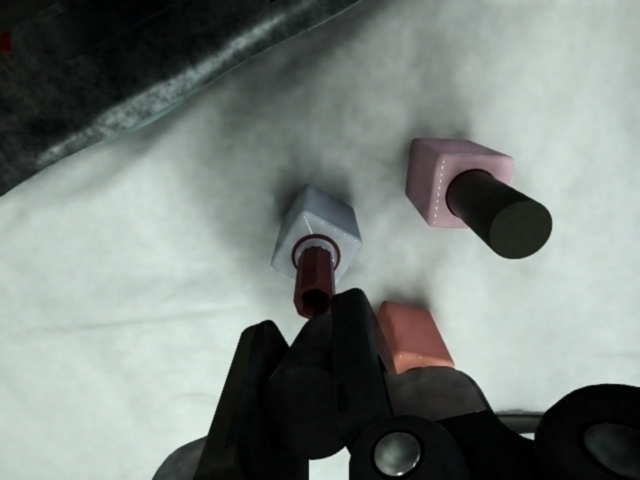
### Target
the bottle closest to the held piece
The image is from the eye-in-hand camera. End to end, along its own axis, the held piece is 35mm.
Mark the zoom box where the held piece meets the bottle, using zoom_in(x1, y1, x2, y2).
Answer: zoom_in(210, 190, 500, 480)
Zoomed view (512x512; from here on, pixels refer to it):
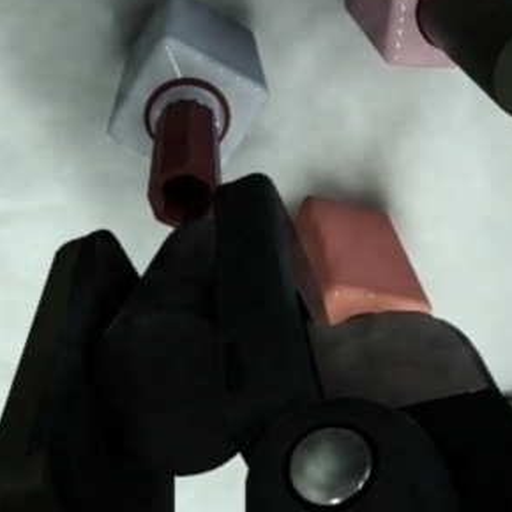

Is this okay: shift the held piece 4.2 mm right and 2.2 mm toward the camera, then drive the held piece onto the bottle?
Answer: No. That move goes the wrong way. Swing the held piece's rear end 8 deg right and 19 deg away from the camera, pivoting on its leading end. Shift the held piece 4.2 mm left and 2.2 mm toward the camera. Then slide it straight on.

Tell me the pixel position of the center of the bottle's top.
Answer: (184, 199)

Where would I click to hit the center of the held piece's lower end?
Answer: (212, 273)

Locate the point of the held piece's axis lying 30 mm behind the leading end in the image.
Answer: (180, 370)

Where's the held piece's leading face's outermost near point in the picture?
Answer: (214, 215)

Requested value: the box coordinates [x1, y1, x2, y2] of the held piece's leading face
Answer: [155, 216, 270, 329]

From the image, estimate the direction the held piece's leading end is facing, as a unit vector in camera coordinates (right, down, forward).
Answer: [0.14, -0.06, 0.99]

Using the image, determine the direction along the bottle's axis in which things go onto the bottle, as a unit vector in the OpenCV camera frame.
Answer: [0.00, -0.38, 0.93]

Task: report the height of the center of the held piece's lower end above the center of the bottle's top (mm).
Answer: 16.8 mm

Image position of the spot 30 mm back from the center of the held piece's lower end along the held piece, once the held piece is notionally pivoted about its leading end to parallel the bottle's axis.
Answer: (219, 454)

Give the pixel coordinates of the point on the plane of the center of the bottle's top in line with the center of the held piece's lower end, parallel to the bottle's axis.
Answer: (210, 210)

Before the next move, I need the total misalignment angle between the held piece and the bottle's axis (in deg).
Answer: 20 deg
